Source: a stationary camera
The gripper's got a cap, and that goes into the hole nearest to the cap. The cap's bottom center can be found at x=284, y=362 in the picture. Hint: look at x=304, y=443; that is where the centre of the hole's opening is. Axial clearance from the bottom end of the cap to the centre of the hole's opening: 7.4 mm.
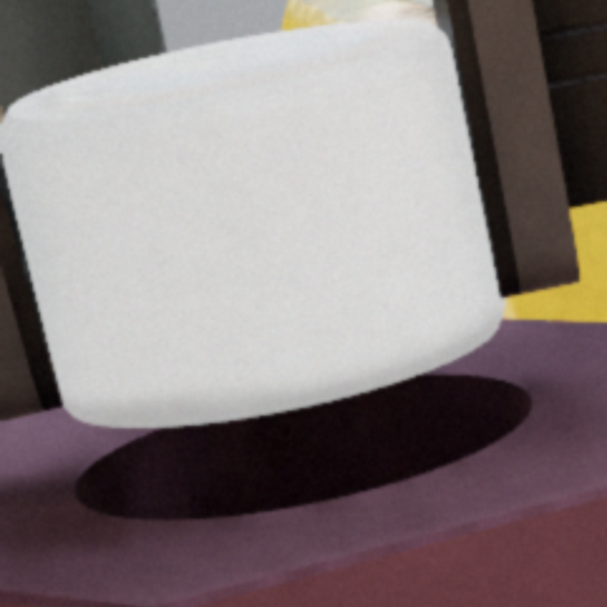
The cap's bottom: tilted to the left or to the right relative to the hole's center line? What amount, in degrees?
0°

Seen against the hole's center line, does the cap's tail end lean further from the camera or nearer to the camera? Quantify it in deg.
Further, 1°

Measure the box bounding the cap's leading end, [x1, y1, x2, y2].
[58, 300, 506, 431]

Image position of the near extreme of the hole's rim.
x=316, y=502

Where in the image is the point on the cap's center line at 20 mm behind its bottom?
x=235, y=127

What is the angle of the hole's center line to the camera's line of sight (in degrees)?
76°

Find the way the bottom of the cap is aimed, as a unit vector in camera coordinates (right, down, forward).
[0.17, 0.96, 0.21]

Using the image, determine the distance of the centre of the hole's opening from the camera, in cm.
32.2 cm

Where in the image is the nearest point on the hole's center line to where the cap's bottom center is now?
x=287, y=358

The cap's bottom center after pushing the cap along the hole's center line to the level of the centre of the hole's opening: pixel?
x=302, y=448
